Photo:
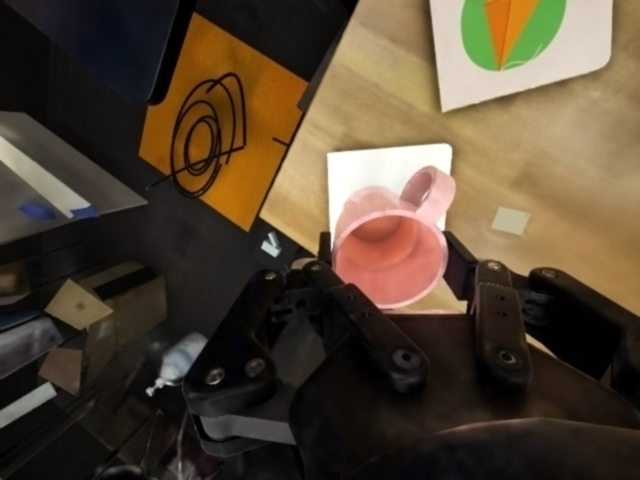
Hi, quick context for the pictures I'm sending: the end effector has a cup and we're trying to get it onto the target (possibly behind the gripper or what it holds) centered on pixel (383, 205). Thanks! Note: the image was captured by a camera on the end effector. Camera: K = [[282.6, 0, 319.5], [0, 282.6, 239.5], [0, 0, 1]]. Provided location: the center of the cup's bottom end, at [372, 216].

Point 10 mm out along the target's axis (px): [382, 208]

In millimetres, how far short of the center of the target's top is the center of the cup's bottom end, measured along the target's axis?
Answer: Hard to tell when looking along the axis: about 19 to 45 mm. A look from the side would help.
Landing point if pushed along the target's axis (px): [378, 206]
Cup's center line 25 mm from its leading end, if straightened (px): [366, 225]

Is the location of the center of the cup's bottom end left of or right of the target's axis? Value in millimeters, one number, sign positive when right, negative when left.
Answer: -4.2

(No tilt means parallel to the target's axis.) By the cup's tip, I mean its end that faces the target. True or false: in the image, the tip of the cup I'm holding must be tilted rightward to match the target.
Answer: True

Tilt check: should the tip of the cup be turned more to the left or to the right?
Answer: right

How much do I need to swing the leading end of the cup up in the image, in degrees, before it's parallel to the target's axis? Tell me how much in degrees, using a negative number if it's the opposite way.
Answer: -8

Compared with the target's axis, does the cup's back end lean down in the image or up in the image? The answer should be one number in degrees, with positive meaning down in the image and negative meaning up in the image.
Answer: 8
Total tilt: 19°
